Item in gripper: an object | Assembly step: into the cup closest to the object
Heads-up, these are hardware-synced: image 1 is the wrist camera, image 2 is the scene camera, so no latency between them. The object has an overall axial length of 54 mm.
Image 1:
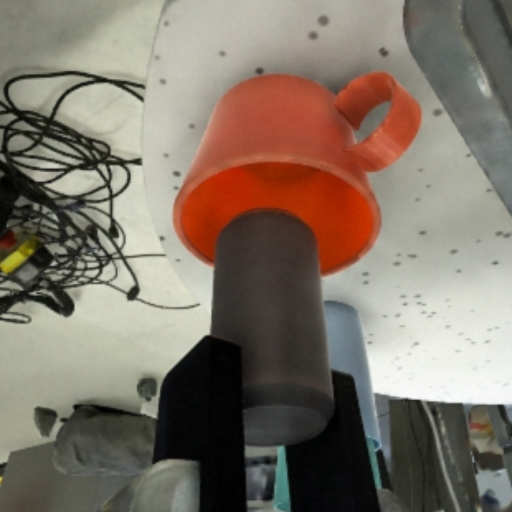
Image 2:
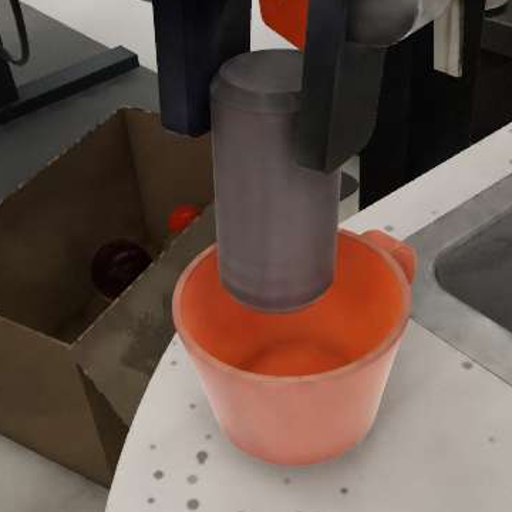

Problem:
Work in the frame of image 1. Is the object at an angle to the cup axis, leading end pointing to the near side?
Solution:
no
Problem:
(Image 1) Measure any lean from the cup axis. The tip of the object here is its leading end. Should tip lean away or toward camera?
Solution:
toward
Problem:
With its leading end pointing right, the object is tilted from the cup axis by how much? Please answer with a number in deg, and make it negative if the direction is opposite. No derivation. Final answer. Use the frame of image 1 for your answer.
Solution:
-3.2
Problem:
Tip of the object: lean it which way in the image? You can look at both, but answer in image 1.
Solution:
Right
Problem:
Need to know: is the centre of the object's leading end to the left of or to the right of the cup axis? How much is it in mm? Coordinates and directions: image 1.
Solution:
left, 3 mm
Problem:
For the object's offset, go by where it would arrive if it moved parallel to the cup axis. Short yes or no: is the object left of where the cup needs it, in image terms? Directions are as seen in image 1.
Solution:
Yes
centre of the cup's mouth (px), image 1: (277, 230)
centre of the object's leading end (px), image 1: (266, 236)
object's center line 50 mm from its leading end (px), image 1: (270, 410)
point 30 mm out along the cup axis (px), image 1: (274, 326)
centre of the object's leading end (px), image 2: (276, 284)
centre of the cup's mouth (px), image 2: (289, 293)
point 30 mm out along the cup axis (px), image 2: (284, 191)
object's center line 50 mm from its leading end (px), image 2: (277, 87)
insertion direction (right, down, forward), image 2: [0.10, 0.73, 0.68]
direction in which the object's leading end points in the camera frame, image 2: [0.04, 0.79, 0.62]
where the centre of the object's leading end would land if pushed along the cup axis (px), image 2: (276, 292)
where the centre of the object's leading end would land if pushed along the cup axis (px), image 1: (267, 229)
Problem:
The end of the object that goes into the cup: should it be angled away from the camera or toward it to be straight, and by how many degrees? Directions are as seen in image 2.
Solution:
Away from the camera, 4.8°
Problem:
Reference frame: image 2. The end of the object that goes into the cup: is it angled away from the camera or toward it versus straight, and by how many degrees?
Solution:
Toward the camera, 4.8°
